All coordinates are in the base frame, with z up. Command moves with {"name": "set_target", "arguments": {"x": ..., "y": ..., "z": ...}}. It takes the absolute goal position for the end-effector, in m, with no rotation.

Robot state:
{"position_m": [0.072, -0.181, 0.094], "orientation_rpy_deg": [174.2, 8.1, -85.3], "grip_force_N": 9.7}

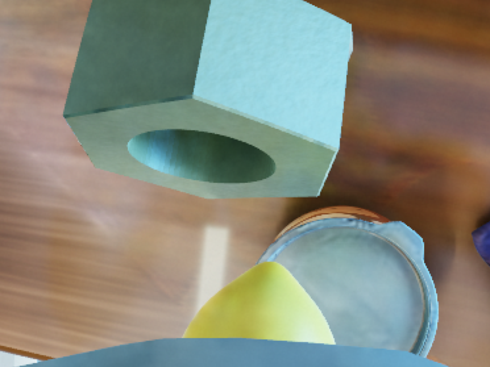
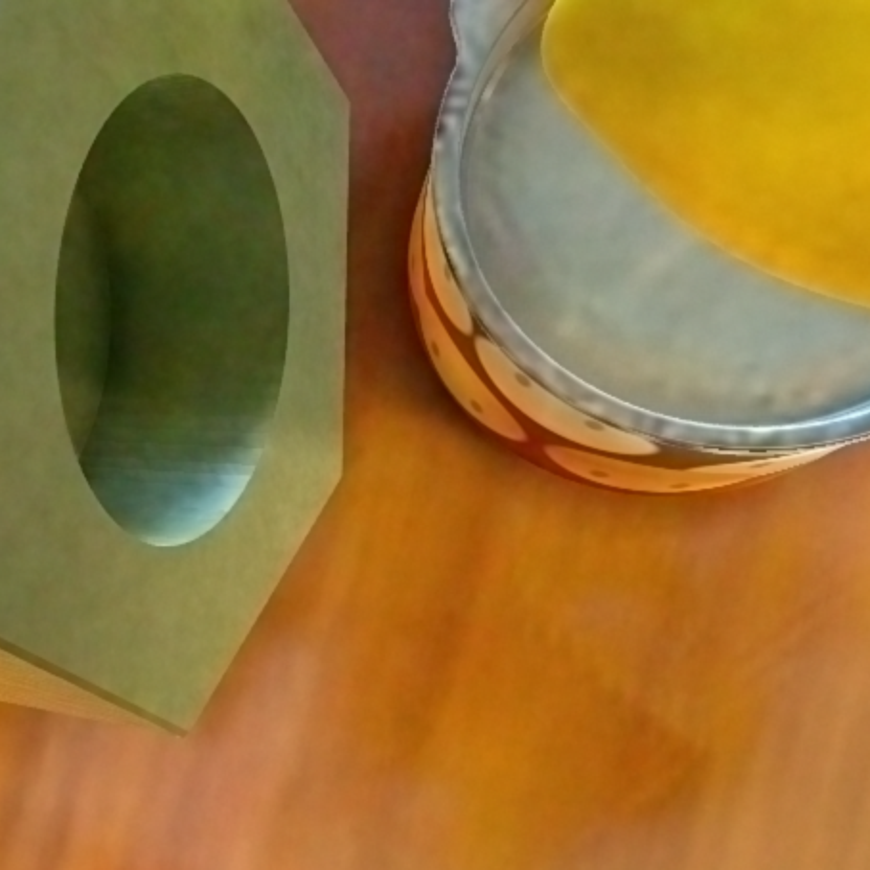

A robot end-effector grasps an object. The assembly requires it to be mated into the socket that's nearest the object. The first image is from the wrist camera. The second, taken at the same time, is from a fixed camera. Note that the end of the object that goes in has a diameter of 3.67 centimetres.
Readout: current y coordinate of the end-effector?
-0.181
